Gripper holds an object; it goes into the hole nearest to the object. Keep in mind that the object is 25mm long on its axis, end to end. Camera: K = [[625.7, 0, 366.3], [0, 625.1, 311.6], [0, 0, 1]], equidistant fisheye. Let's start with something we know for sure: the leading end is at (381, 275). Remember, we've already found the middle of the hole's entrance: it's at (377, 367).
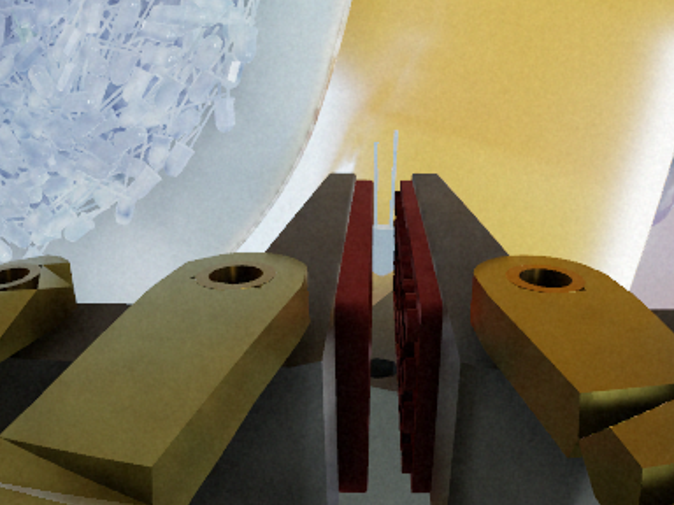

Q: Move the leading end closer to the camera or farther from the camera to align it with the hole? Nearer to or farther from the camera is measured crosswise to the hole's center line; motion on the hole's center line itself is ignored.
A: farther
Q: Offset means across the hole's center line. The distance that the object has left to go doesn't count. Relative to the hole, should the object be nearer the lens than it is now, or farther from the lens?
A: Farther
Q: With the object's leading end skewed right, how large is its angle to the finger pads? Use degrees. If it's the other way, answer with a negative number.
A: -2
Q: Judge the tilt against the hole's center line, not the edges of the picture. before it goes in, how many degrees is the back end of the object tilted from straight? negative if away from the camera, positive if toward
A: -4°
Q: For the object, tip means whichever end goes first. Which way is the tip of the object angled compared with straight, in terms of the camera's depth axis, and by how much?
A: Toward the camera, 4°
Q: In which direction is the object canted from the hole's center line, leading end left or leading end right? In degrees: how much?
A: left, 1 degree
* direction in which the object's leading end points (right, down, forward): [-0.04, 0.96, 0.28]
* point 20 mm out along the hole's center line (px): (379, 270)
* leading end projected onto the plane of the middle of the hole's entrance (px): (378, 382)
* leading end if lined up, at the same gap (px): (379, 264)
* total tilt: 4 degrees
